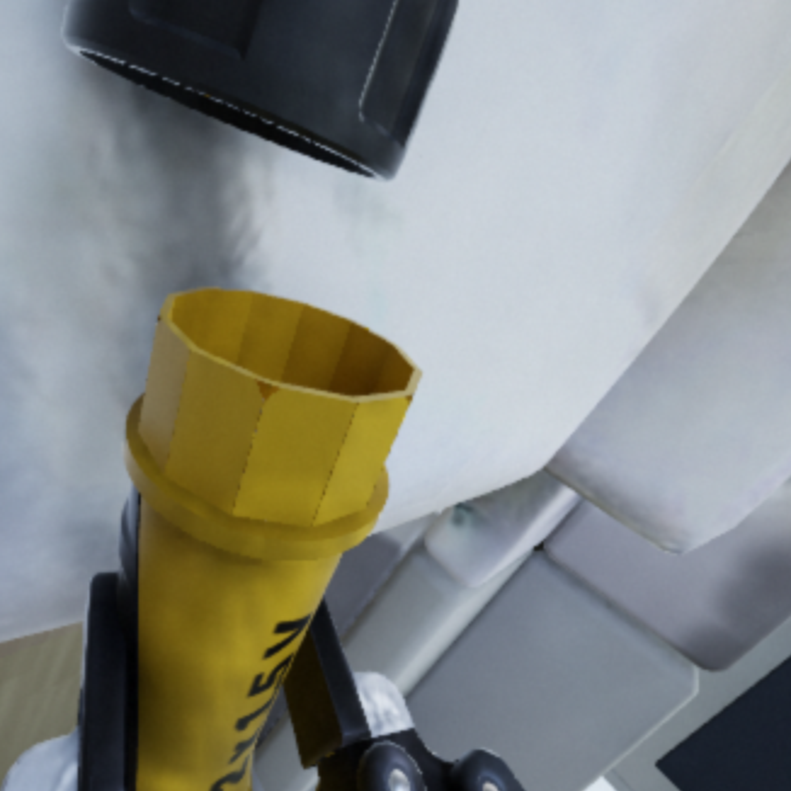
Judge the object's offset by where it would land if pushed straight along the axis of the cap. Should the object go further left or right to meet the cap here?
left
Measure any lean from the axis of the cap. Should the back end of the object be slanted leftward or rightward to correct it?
It should be slanted leftward.
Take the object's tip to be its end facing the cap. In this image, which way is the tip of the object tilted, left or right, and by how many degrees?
Left, 7 degrees
